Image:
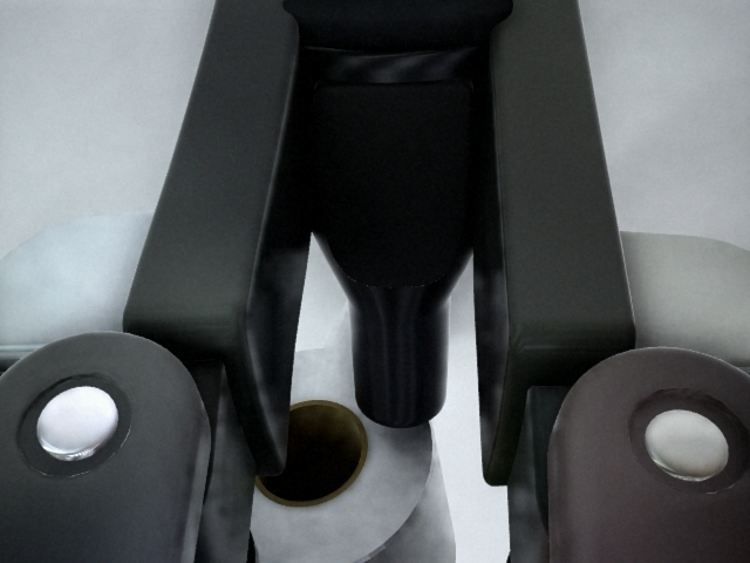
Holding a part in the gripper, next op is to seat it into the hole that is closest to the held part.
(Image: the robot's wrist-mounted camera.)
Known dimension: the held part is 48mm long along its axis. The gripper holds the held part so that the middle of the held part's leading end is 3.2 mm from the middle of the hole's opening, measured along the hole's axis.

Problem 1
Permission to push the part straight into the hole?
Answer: No. Swing the part's back end 10° left and 7° toward the camera, pivoting on its leading end. Move the part 12.5 mm left and 1.0 mm toward the camera. Then guide it straight in.
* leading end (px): x=400, y=395
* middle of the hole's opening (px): x=308, y=451
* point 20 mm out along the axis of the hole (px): x=265, y=355
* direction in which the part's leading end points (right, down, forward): [0.03, 0.76, 0.65]
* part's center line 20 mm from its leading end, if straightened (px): x=374, y=288
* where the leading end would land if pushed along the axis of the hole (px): x=404, y=409
